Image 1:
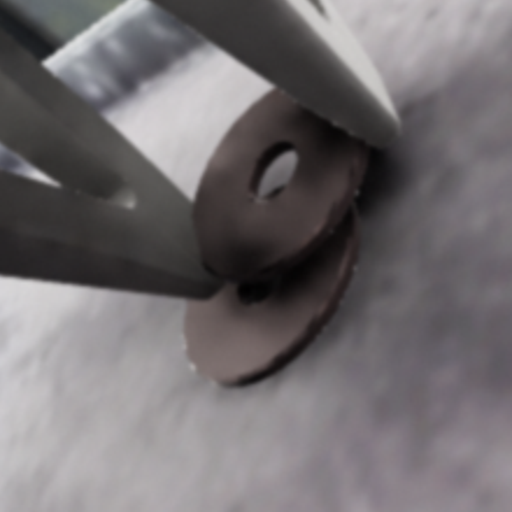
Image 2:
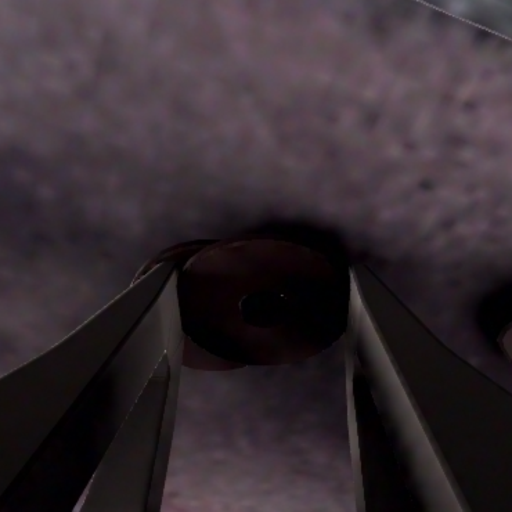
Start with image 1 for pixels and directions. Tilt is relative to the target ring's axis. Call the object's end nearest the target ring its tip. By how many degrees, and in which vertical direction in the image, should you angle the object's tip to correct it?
3° down
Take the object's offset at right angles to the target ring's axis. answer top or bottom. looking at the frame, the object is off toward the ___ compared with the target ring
top
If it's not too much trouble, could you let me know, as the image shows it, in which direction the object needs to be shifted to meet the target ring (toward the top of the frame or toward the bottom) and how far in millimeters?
Toward the bottom of the frame, 11.2 mm
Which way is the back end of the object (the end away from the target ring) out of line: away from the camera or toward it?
Toward it
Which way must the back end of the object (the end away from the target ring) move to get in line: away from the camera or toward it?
Away from the camera
